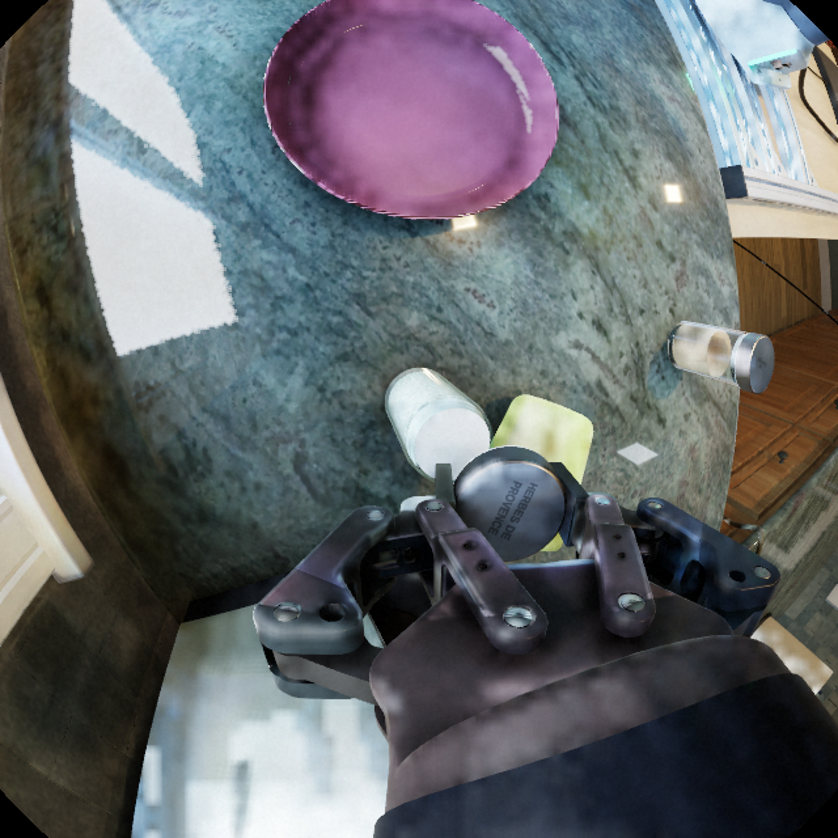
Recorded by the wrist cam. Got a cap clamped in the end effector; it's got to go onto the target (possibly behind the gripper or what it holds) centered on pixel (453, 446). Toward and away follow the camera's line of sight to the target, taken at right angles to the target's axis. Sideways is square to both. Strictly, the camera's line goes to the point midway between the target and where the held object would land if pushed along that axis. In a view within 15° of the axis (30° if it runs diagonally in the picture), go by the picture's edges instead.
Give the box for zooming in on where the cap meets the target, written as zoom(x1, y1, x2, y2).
zoom(340, 370, 580, 610)
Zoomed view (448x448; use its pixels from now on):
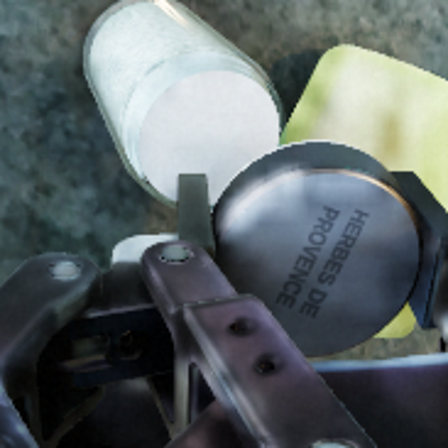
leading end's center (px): (308, 237)
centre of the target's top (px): (212, 141)
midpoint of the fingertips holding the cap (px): (295, 208)
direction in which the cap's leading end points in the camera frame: [0.05, -0.27, 0.96]
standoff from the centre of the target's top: 33.8 mm
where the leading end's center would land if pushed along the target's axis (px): (255, 174)
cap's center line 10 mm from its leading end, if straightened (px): (327, 260)

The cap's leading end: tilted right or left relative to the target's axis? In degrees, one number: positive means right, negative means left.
10

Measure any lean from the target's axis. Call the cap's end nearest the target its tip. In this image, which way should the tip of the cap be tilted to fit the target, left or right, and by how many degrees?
Left, 10 degrees

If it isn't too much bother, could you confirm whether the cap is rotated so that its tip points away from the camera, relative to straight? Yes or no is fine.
Yes

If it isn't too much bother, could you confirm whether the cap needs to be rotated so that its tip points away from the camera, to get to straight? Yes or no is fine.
No

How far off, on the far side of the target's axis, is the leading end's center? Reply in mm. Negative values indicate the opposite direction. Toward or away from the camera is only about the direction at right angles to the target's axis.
15.3

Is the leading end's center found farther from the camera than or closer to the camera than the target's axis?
farther
